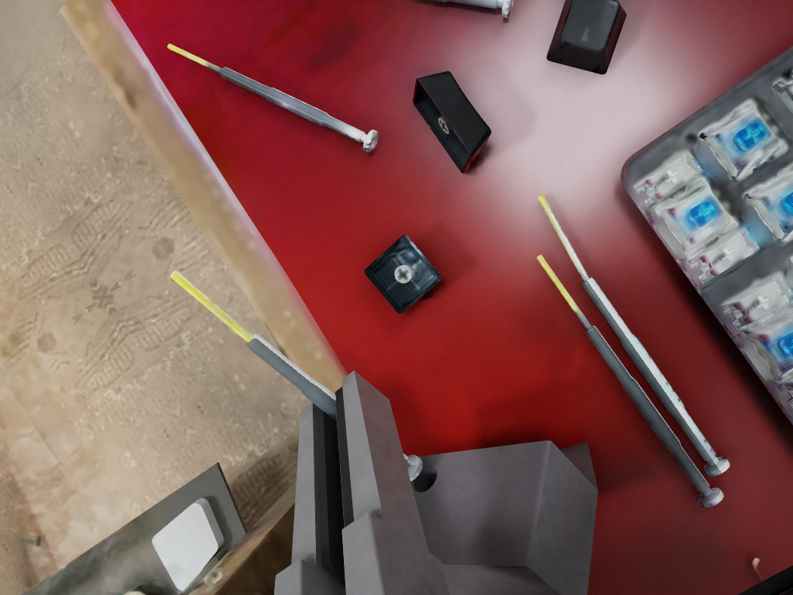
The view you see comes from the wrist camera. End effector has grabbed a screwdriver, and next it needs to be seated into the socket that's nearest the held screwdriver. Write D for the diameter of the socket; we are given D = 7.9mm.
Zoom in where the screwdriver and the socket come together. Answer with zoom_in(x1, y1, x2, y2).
zoom_in(380, 440, 480, 540)
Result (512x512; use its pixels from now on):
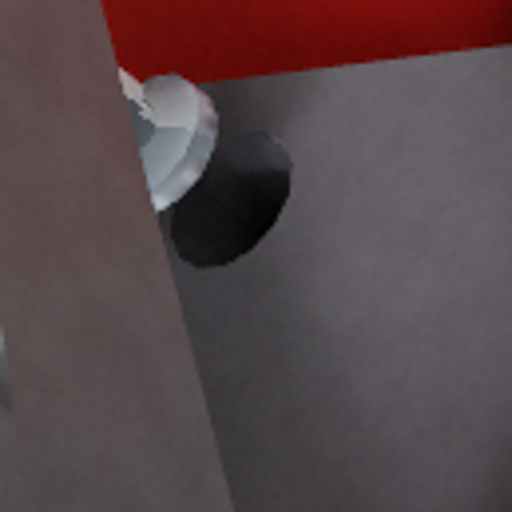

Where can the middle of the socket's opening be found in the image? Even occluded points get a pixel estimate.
(230, 198)

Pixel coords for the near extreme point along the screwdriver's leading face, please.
(202, 184)

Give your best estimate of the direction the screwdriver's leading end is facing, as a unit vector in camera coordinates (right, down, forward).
[0.64, 0.63, 0.44]

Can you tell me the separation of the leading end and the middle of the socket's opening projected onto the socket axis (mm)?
3

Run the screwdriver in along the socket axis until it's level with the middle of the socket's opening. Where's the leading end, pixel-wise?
(201, 183)

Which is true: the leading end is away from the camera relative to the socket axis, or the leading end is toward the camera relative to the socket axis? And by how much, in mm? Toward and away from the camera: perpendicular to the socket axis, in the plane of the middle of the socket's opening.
3 mm away

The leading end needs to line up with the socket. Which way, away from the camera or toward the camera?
toward
